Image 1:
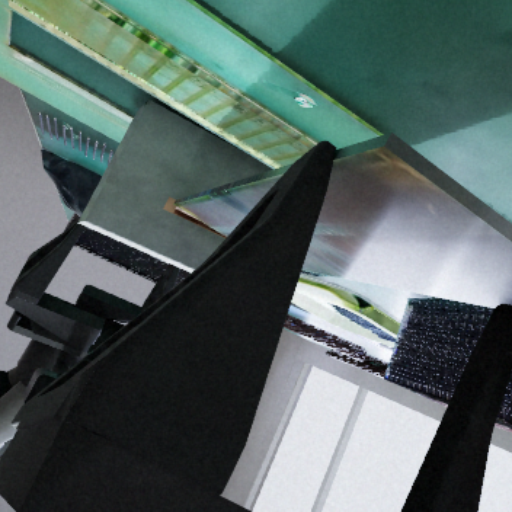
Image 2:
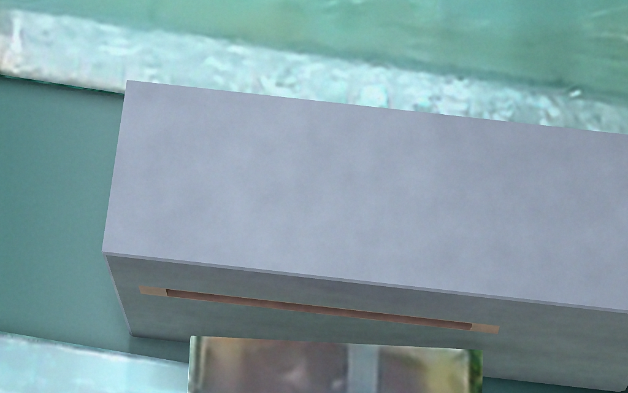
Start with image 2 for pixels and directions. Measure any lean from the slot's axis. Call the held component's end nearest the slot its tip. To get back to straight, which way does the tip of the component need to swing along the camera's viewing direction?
Toward the camera
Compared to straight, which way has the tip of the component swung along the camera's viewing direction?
Away from the camera
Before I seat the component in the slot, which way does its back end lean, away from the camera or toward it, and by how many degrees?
Toward the camera, by 3 degrees.
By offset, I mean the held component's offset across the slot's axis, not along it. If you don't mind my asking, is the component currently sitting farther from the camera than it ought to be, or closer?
closer
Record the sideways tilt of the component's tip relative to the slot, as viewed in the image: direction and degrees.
Left, 4°
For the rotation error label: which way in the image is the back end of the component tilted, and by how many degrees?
Right, 4°
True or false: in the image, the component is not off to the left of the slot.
True
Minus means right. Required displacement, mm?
5 mm
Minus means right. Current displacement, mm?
-5 mm
